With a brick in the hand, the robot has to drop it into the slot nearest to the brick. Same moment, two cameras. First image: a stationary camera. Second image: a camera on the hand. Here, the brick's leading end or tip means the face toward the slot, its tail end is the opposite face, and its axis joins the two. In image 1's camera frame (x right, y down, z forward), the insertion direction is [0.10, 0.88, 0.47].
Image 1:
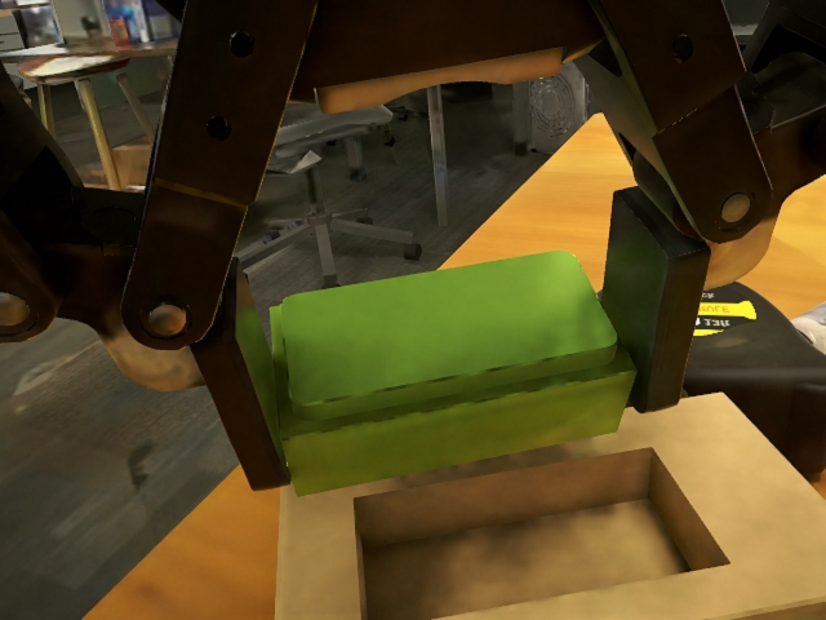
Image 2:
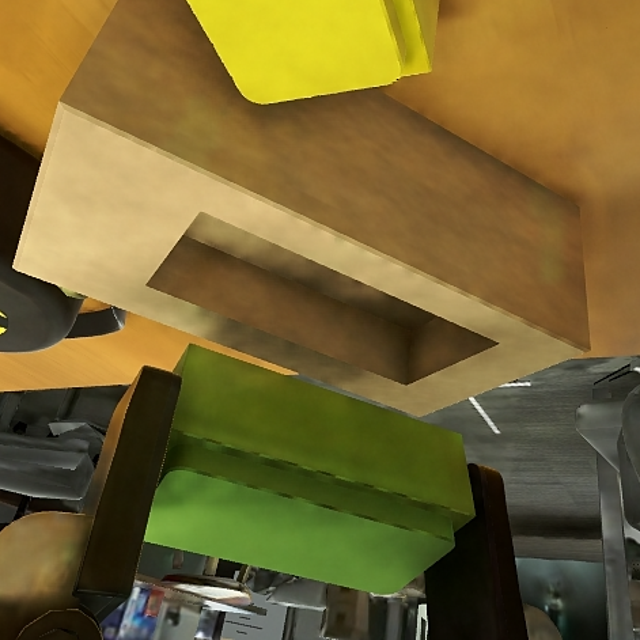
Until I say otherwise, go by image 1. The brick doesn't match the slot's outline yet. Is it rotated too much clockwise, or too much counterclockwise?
It's rotated too much counterclockwise.

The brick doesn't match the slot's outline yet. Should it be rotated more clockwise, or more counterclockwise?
It should be rotated more clockwise.

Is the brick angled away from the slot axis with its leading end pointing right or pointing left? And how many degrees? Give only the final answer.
Left, 4°

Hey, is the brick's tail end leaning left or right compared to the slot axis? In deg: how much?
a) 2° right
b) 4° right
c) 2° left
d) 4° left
b

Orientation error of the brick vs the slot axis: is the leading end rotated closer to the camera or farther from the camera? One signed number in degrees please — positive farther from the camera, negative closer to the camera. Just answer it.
19

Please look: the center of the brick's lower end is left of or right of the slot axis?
Left

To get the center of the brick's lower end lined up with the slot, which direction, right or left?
Right

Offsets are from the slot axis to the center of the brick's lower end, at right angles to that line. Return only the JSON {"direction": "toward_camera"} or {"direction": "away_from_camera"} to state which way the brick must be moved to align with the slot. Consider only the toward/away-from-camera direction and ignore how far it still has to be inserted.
{"direction": "toward_camera"}

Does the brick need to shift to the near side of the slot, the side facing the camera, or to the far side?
near
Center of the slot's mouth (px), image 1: [525, 527]
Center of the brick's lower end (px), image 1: [443, 398]
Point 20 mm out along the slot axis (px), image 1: [522, 444]
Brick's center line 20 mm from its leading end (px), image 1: [443, 334]
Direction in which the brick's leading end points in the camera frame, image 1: [0.03, 0.68, 0.73]
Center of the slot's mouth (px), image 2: [322, 314]
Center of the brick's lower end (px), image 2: [301, 432]
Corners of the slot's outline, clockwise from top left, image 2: [198, 210], [500, 343], [407, 386], [145, 285]
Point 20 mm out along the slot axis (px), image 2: [304, 409]
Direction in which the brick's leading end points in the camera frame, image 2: [-0.03, -0.62, 0.78]
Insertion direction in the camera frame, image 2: [0.13, -0.82, 0.56]
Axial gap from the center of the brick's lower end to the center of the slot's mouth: 16 mm
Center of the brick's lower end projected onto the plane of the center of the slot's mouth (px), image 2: [314, 364]
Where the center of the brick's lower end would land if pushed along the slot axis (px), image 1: [449, 459]
